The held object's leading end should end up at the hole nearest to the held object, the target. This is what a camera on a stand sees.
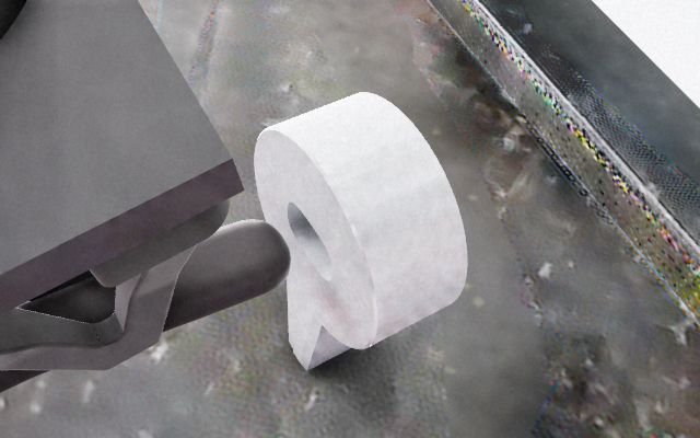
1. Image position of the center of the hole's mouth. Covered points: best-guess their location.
(309, 241)
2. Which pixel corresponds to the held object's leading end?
(284, 244)
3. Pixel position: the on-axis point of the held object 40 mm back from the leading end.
(125, 304)
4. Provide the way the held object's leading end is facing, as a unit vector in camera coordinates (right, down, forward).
[0.86, -0.32, 0.39]
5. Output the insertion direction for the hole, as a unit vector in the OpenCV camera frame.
[0.85, -0.38, 0.37]
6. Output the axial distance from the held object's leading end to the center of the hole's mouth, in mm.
5 mm
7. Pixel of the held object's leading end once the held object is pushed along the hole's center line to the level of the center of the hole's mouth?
(303, 236)
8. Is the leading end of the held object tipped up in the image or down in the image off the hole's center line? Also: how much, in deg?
Down, 3°
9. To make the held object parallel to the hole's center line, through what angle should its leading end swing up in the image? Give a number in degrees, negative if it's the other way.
3
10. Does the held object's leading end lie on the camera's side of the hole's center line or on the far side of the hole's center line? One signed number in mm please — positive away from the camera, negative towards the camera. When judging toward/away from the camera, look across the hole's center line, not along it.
2
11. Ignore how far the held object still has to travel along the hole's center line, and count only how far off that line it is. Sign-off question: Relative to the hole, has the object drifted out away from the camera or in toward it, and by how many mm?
Out away from the camera, 2 mm
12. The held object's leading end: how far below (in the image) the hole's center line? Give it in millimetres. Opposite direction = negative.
-2
